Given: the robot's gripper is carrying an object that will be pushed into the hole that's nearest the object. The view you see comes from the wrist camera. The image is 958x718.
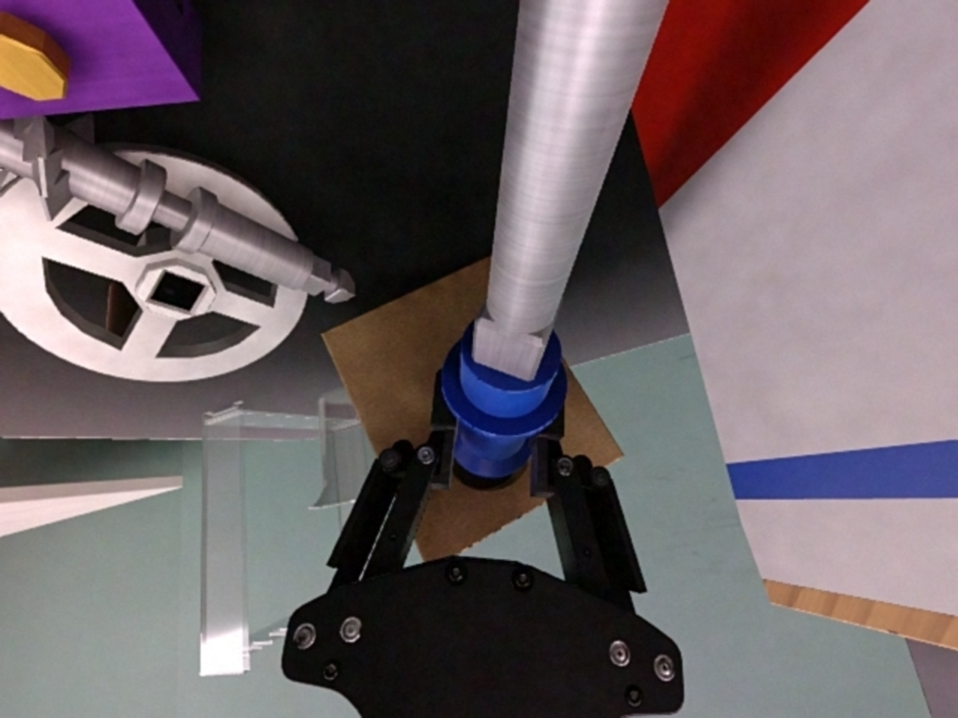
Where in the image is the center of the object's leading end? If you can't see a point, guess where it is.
(491, 434)
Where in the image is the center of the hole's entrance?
(487, 443)
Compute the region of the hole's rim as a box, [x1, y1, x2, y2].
[441, 398, 532, 491]
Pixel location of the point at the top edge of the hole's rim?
(487, 398)
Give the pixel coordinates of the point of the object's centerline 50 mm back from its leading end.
(506, 367)
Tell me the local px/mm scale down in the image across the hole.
2.6
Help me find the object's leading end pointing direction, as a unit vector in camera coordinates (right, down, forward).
[-0.05, 0.51, 0.86]
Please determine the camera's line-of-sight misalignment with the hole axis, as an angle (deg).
6°
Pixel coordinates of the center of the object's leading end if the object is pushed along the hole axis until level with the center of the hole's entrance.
(490, 436)
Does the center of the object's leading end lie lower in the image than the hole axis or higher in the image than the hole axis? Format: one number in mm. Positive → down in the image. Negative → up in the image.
-2.6
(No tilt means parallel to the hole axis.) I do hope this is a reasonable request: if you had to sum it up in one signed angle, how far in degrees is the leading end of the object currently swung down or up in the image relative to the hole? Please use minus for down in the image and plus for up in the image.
-14°
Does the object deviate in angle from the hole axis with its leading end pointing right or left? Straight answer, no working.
Left
